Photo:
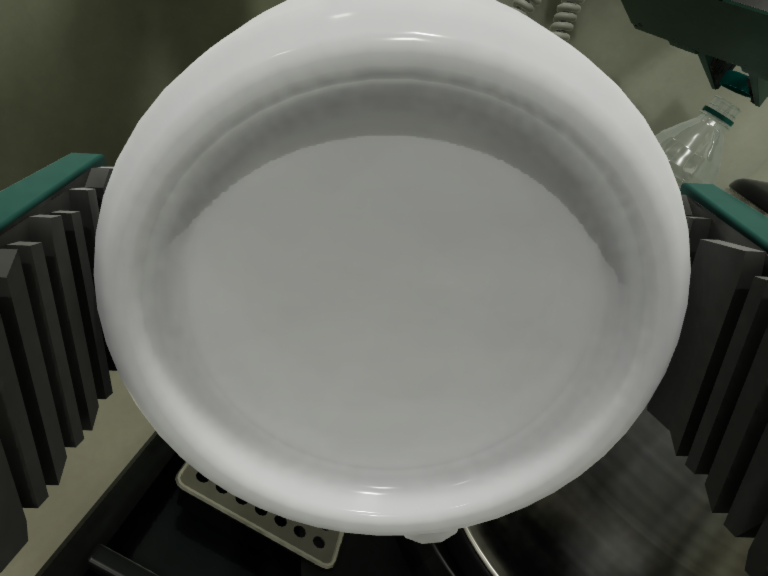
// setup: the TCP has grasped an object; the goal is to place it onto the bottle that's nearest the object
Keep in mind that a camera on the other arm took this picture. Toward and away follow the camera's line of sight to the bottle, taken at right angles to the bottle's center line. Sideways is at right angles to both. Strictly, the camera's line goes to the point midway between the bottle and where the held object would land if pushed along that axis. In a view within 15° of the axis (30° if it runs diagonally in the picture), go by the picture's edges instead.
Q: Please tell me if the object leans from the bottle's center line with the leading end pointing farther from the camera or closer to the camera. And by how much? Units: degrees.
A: closer, 2°

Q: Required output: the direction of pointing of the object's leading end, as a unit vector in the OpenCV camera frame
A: [-0.41, 0.84, 0.35]

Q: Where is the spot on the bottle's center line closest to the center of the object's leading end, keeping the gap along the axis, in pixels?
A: (737, 91)

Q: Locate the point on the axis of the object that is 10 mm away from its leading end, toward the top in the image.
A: (743, 79)

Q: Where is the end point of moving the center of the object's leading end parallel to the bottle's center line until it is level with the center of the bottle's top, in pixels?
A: (727, 101)

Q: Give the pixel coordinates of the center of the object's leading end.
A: (736, 90)

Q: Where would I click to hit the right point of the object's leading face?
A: (753, 98)

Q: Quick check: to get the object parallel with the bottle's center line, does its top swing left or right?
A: right

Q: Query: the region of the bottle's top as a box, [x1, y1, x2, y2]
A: [714, 94, 742, 111]

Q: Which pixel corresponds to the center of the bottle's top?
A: (728, 102)
